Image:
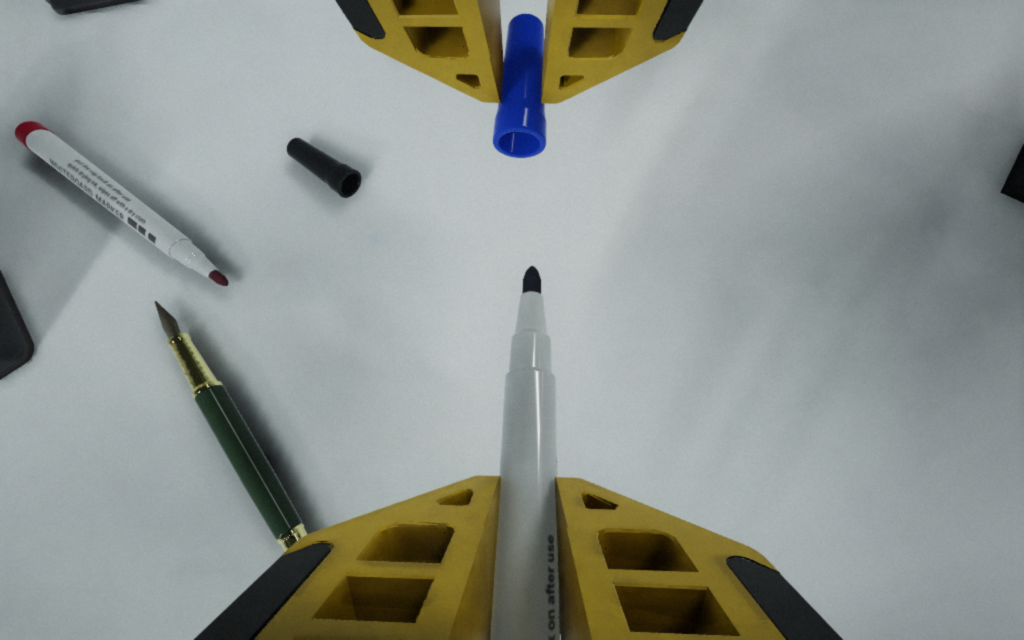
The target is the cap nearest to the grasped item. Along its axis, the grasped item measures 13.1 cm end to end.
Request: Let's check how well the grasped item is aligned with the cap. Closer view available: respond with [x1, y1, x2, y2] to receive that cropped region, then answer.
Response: [360, 0, 750, 390]
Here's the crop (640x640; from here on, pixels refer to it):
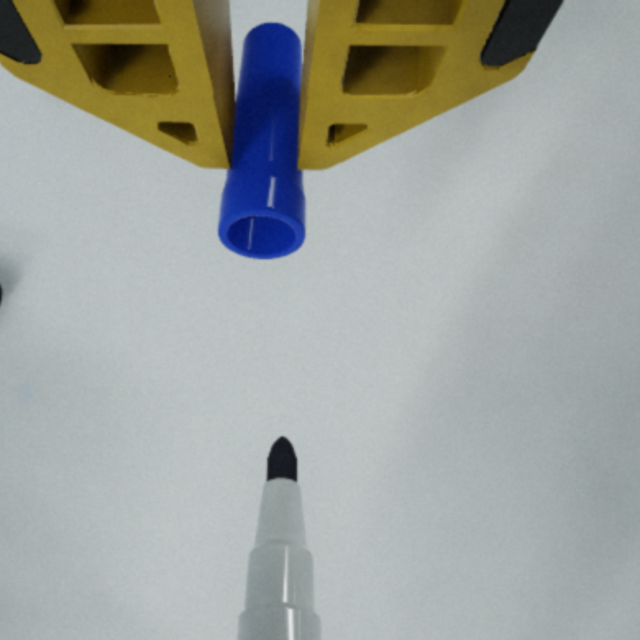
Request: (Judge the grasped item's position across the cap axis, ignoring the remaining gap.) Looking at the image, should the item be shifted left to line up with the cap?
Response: Yes
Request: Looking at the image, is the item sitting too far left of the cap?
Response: No
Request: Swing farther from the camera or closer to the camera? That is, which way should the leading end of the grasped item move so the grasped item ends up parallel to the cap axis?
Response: closer
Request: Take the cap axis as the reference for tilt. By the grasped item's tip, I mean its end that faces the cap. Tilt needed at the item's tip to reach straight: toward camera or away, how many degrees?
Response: Toward, 15.9°
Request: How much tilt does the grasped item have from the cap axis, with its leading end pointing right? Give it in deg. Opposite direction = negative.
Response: -1.1
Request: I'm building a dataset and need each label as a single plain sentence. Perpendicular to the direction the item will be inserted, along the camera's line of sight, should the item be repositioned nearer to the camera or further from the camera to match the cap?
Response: It should be repositioned nearer to the camera.
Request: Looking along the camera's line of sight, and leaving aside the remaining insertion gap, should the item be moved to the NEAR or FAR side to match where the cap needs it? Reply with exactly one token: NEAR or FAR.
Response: NEAR
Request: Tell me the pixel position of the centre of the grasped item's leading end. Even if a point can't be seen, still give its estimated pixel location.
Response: [282, 438]
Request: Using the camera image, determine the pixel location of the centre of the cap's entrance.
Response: [261, 236]
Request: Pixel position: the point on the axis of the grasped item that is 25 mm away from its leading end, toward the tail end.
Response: [279, 591]
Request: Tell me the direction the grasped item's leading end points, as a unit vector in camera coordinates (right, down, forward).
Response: [0.04, -0.89, 0.45]
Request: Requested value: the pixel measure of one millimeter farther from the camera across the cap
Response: 3.6
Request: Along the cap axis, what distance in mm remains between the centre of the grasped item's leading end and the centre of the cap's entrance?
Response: 32.0 mm
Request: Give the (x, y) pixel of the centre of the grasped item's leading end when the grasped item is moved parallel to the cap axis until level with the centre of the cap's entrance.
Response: [292, 246]
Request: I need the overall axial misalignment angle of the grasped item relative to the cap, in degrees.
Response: 15.9°
